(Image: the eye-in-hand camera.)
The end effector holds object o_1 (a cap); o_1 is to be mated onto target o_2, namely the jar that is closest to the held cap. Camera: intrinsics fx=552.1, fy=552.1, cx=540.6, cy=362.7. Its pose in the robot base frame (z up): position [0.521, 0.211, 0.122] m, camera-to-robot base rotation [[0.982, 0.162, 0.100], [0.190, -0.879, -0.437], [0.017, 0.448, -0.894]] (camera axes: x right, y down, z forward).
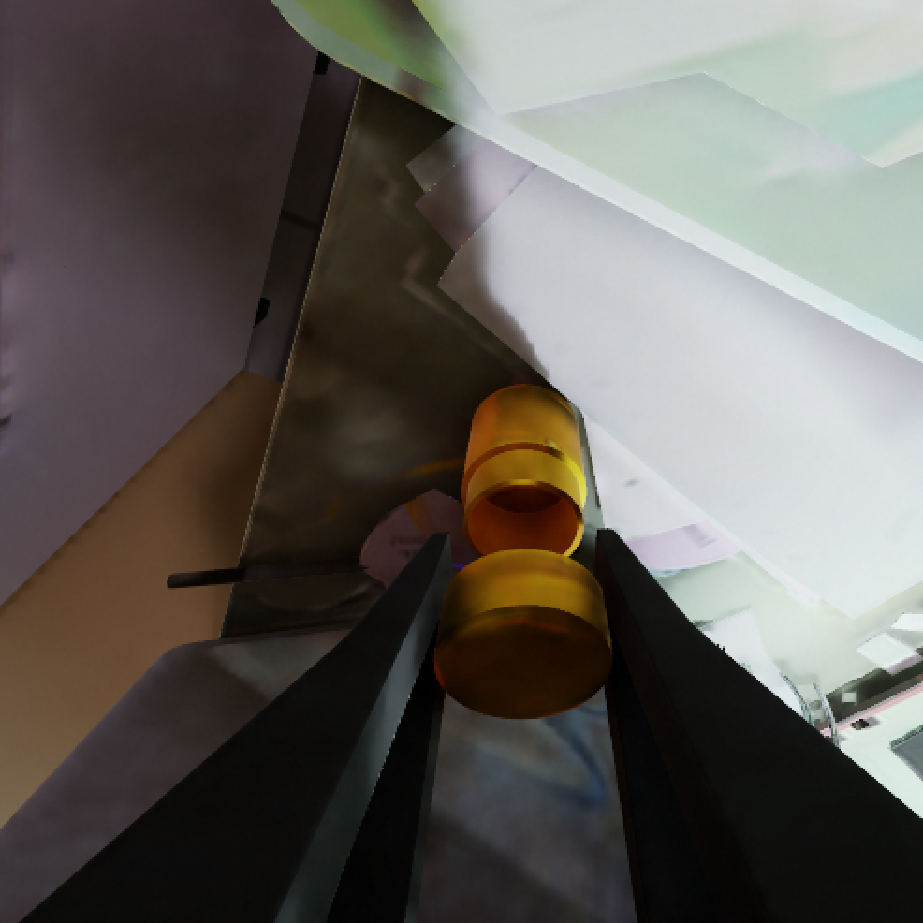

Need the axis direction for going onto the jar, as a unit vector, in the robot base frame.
[0.00, 0.00, -1.00]

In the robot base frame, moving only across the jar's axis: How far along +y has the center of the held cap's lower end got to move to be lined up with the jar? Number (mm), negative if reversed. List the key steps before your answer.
Move right ≈ -0.3 mm, along [0.99, 0.17, 0.00]
Move farther from the camera ≈ -2.4 mm, along [0.17, -0.99, 0.00]
y: -0.3 × 0.17 + -2.4 × -0.99 = 2.3 mm
So: 2.3

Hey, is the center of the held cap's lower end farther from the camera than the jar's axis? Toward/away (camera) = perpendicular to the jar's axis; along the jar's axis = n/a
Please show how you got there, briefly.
Leading end at x=523, y=608, jar at x=523, y=527
Gap along the axis ≈ 17.4 mm
Pushed straight on, it lands at x=524, y=536
Its miss has a component of 8.9 px farther from the camera
Scale that way ≈ 3.73 px/mm
Offset = 8.9 / 3.73 = 2.4 mm
So: Yes

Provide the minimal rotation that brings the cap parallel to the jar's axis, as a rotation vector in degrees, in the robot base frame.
[0, -1, 0]

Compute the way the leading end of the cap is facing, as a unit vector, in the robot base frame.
[-0.02, 0.00, -1.00]
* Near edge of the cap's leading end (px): x=524, y=548
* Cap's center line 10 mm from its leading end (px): x=523, y=661
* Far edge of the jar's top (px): x=522, y=572
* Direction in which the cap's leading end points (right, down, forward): [-0.03, -0.45, 0.89]
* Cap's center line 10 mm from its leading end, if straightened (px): x=522, y=661
